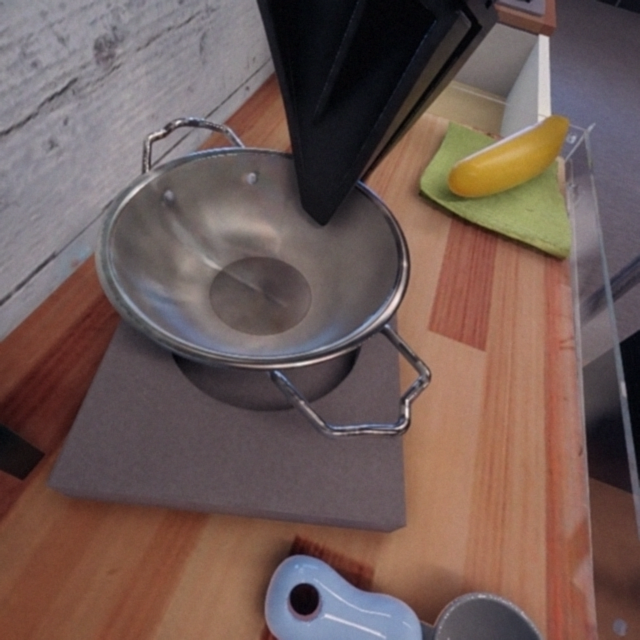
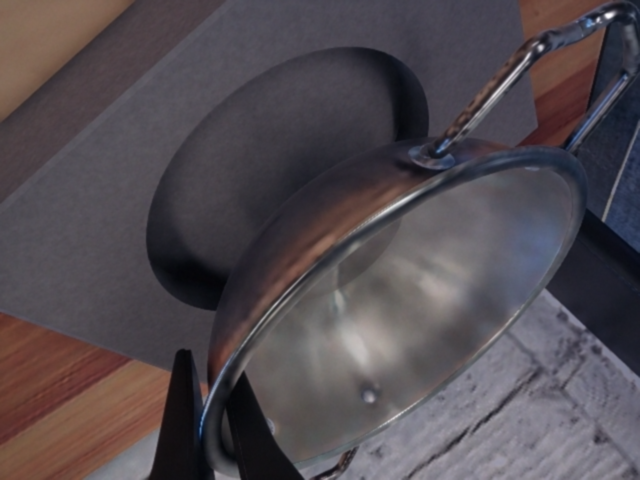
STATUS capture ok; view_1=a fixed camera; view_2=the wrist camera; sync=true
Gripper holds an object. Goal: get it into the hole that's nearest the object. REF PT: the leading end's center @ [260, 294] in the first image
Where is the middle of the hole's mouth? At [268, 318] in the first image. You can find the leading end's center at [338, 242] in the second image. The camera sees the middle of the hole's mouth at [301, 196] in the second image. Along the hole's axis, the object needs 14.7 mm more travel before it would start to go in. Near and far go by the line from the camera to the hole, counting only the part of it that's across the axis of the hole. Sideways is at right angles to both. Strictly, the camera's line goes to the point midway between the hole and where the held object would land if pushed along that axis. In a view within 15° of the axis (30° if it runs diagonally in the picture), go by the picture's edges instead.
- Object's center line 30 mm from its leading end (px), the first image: [263, 234]
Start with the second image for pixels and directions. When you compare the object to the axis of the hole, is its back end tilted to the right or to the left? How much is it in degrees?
Left, 1°
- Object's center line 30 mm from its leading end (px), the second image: [414, 336]
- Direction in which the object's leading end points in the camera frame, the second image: [-0.53, -0.66, 0.54]
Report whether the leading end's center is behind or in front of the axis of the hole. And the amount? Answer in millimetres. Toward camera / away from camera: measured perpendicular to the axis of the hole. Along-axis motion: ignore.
Behind, 4 mm
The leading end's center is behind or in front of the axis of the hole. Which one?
Behind
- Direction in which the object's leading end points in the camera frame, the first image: [-0.15, 0.58, 0.80]
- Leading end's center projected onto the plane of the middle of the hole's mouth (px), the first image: [259, 316]
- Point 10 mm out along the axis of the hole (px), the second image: [323, 222]
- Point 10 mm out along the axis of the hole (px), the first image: [270, 304]
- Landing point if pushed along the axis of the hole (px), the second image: [305, 204]
